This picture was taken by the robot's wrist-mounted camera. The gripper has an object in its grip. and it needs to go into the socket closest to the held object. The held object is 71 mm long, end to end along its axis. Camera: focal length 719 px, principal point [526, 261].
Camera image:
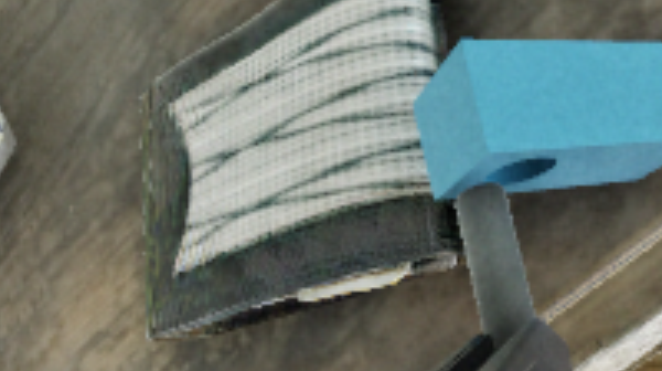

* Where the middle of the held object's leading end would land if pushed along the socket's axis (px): [477, 187]
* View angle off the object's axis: 75°
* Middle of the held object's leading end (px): [478, 189]
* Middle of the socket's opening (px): [520, 172]
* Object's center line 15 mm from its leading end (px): [494, 258]

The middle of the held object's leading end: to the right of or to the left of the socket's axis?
Left

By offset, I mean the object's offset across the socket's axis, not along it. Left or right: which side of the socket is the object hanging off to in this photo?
left
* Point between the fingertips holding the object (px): [520, 337]
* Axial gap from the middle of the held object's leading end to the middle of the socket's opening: 0.4 mm
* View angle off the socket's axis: 75°

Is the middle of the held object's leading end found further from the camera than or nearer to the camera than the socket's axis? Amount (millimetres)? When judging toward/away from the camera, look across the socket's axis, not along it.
Can't tell exactly from this view: probably between 6.0 mm nearer and 6.0 mm further. I'd look again from closer, or from another side.
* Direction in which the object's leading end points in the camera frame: [-0.23, -0.96, 0.14]

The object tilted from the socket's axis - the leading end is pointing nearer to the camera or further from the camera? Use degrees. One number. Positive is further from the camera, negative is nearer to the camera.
0
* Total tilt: 0°
